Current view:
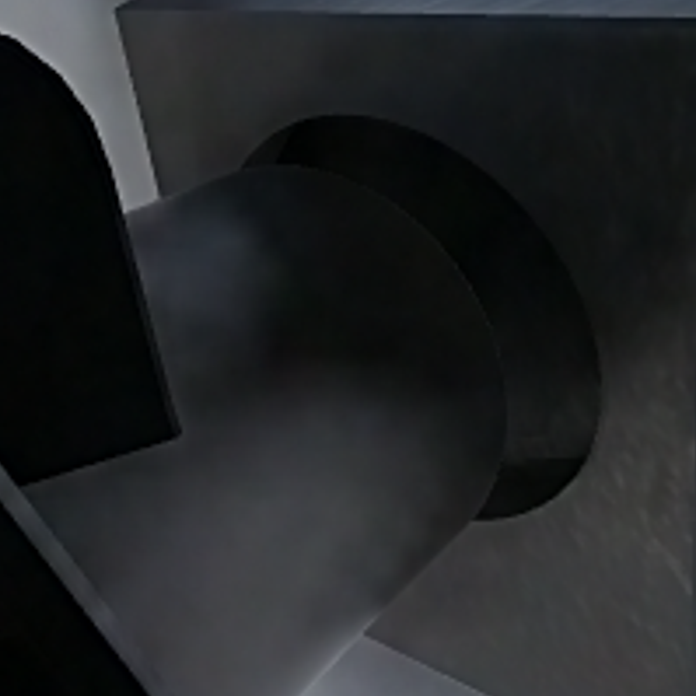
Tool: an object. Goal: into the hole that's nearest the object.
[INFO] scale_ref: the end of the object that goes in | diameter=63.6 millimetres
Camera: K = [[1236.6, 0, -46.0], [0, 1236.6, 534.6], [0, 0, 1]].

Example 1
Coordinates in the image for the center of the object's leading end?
(313, 370)

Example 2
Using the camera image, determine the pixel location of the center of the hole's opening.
(387, 331)

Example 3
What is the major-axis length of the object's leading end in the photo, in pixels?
424

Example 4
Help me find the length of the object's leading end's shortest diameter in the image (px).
320

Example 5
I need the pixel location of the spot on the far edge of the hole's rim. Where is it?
(283, 407)

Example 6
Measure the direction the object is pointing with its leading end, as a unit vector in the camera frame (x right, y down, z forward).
[0.75, -0.46, 0.47]

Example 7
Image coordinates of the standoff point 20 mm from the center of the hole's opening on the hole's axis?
(290, 403)

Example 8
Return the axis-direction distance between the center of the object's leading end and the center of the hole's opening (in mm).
8

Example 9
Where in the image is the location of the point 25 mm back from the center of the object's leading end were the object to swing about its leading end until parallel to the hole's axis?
(191, 460)

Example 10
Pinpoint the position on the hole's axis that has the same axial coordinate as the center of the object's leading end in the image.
(350, 358)

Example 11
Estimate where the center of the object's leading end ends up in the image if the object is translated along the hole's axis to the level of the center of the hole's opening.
(349, 343)

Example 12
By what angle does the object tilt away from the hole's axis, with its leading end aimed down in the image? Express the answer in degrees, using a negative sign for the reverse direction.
2

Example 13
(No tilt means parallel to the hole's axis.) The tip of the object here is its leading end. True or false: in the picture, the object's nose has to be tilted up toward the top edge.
True

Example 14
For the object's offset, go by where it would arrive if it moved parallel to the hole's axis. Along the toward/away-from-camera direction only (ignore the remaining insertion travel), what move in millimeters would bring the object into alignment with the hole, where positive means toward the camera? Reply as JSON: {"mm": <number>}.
{"mm": 8}

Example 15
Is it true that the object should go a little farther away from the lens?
No

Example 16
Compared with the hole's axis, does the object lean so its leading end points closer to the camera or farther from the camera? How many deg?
10 degrees farther

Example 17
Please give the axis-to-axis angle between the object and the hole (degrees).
11
